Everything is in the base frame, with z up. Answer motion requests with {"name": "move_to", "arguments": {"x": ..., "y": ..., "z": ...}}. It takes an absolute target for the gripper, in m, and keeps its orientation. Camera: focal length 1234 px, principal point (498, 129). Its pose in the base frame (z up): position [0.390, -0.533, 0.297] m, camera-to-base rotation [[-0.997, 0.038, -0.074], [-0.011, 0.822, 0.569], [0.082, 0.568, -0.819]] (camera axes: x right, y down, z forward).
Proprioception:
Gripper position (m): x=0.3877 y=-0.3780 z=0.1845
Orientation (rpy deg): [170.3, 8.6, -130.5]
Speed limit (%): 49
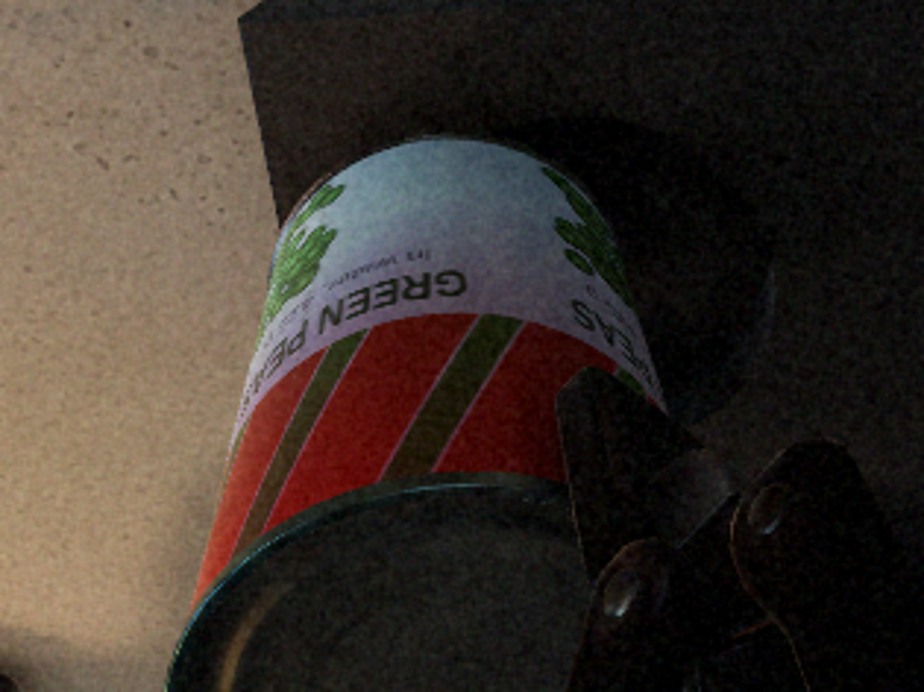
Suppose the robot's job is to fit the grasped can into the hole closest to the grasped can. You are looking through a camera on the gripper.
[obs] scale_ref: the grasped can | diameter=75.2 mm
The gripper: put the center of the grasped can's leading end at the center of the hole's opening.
{"name": "move_to", "arguments": {"x": 0.3577, "y": -0.3740, "z": 0.1807}}
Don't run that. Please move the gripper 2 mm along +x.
{"name": "move_to", "arguments": {"x": 0.3897, "y": -0.3780, "z": 0.1845}}
